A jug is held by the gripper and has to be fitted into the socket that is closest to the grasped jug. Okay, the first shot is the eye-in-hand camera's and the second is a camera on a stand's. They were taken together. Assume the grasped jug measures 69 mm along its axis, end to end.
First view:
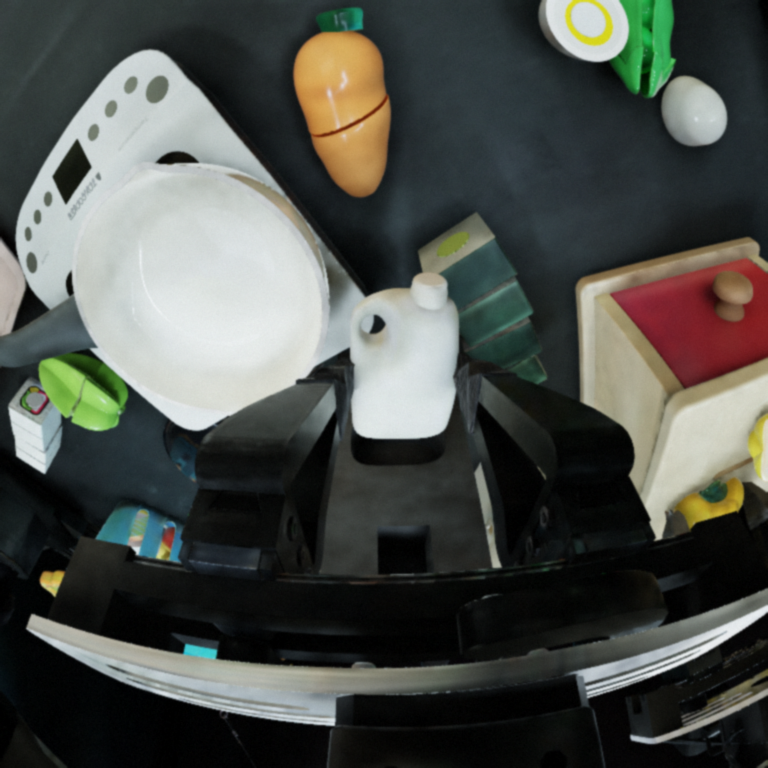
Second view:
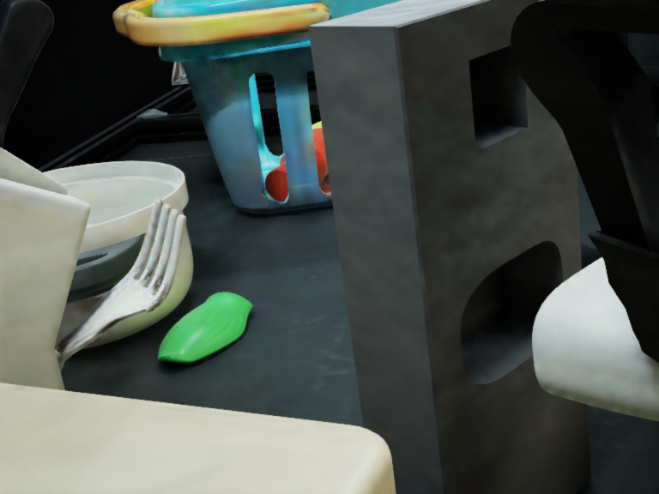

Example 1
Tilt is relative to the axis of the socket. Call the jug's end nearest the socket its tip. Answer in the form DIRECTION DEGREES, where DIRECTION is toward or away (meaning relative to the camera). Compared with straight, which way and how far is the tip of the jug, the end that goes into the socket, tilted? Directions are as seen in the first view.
away 2.2
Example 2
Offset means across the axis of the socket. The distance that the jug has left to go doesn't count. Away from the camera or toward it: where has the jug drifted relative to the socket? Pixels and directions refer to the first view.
Toward it
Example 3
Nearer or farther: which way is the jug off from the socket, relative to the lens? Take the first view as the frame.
Nearer
